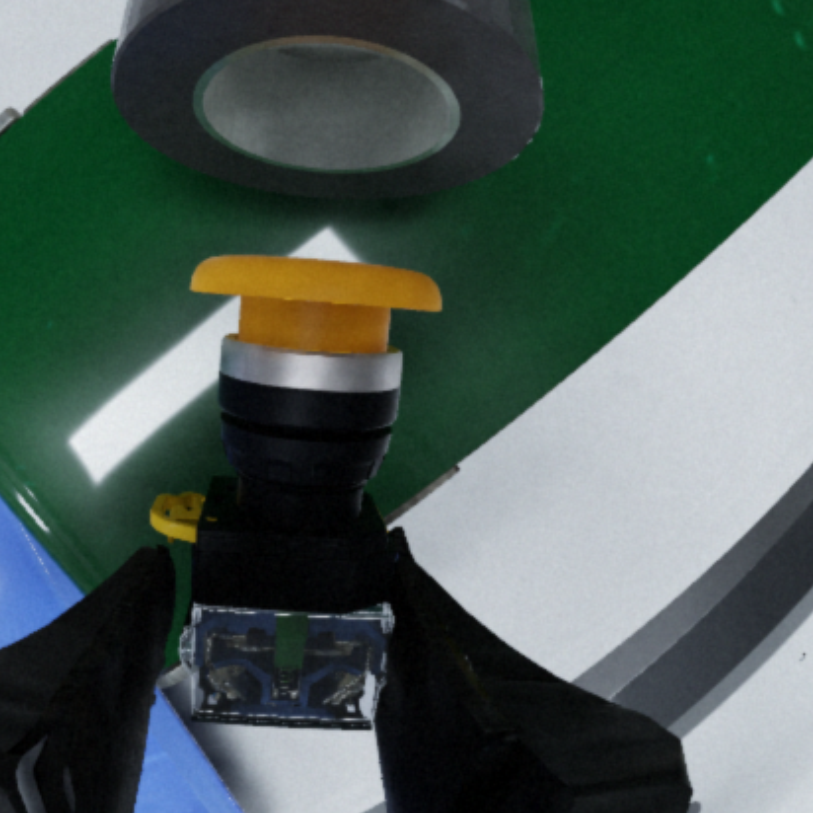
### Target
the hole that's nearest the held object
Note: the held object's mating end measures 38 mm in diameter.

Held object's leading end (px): (318, 260)
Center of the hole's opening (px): (326, 116)
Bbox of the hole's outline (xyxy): [202, 42, 449, 169]
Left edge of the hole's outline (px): (204, 112)
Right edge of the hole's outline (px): (447, 128)
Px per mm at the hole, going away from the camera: 3.2
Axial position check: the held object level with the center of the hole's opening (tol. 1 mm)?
No
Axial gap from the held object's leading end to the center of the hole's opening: 23.8 mm
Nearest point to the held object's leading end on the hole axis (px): (318, 253)
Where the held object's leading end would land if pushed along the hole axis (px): (325, 127)
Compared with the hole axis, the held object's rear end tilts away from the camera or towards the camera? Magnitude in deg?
Away, 15 degrees
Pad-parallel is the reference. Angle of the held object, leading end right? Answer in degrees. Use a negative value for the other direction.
1
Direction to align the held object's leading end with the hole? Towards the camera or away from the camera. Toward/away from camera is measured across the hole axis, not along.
Towards
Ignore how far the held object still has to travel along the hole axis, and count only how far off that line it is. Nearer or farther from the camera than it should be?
farther
